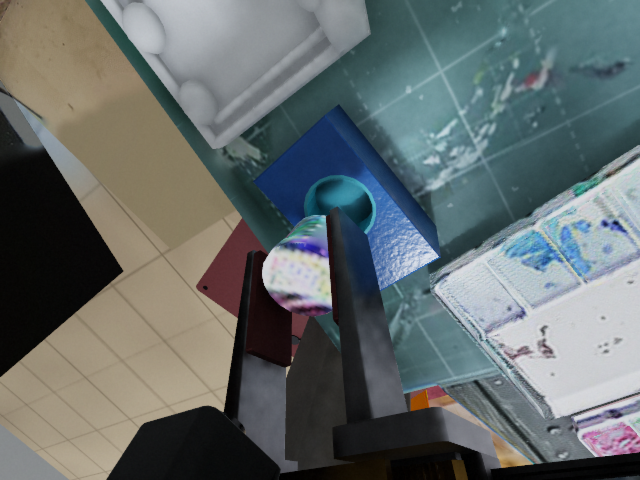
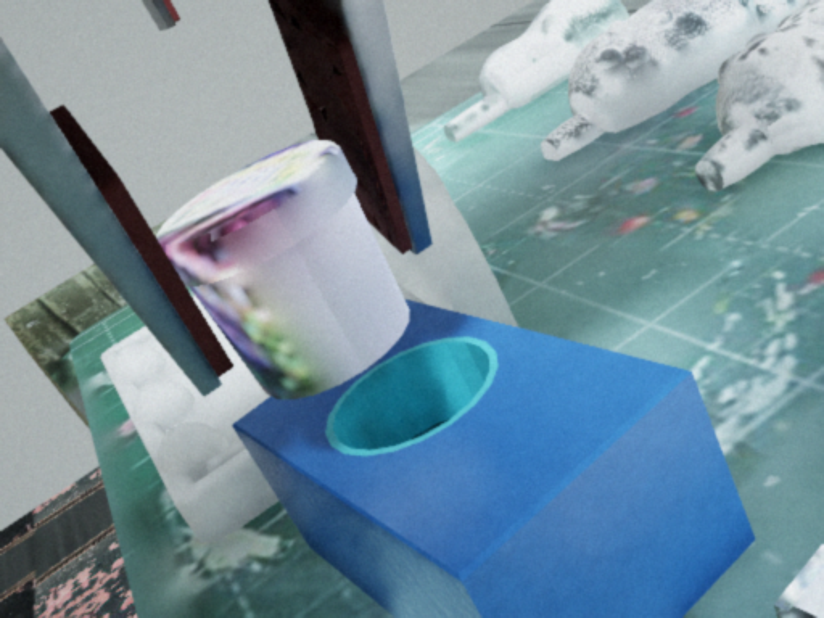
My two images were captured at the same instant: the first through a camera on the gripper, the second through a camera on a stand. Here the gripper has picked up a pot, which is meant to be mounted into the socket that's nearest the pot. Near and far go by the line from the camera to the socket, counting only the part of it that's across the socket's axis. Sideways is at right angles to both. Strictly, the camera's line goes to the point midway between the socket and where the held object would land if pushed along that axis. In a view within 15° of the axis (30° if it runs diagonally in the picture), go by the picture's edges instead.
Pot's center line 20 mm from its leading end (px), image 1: (310, 267)
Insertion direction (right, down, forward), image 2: [0.42, 0.82, 0.39]
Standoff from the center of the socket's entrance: 18 mm

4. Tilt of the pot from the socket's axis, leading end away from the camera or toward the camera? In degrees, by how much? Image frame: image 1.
Toward, 1°
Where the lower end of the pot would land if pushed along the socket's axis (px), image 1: (329, 226)
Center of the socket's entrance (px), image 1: (339, 210)
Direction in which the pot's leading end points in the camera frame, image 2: [0.43, 0.81, 0.40]
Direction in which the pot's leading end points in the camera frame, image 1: [0.23, -0.47, 0.85]

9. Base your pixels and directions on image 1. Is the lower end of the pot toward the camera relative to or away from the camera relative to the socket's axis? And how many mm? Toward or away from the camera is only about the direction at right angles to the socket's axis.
Away, 10 mm

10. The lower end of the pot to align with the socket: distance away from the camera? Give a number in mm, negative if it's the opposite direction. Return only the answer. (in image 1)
-10
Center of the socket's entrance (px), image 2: (410, 392)
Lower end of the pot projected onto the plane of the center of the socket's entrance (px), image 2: (381, 427)
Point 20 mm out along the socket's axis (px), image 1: (331, 228)
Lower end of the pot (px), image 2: (335, 346)

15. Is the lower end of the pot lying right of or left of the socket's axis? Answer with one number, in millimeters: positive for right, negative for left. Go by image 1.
-1

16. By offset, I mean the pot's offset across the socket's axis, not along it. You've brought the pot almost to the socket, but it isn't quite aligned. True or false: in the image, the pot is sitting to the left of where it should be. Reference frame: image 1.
True

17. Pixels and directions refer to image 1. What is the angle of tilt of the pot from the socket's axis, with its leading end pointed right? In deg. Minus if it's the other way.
+1

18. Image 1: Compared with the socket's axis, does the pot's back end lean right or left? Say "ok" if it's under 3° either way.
ok
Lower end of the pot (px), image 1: (321, 243)

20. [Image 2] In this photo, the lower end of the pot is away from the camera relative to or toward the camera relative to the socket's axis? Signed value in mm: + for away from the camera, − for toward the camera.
-6

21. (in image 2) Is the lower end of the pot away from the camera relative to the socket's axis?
No
